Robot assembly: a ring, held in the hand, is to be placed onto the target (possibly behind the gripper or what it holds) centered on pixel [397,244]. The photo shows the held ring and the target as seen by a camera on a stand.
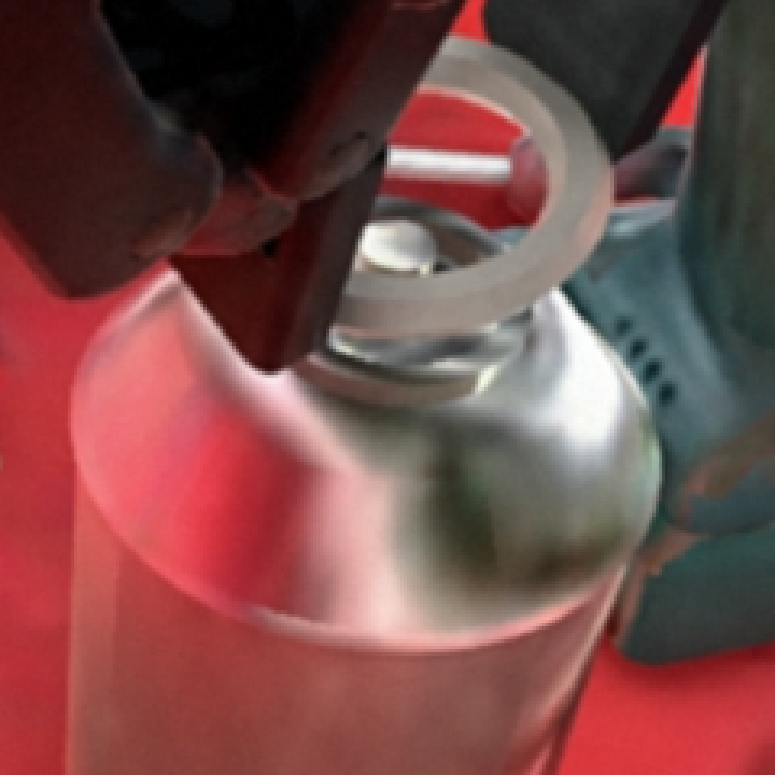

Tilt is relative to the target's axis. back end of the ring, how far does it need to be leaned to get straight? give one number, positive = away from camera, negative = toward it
+7°

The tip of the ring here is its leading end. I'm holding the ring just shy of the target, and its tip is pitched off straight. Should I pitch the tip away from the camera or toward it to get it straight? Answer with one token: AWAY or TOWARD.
TOWARD

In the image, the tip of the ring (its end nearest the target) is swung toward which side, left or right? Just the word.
right

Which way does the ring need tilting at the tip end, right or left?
Left
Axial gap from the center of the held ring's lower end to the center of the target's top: 6 mm
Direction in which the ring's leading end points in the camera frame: [0.06, 0.63, 0.77]

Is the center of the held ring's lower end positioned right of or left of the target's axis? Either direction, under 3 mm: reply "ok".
ok
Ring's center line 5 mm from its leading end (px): (404, 161)
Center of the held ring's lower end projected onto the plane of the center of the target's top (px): (395, 242)
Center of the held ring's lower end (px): (403, 197)
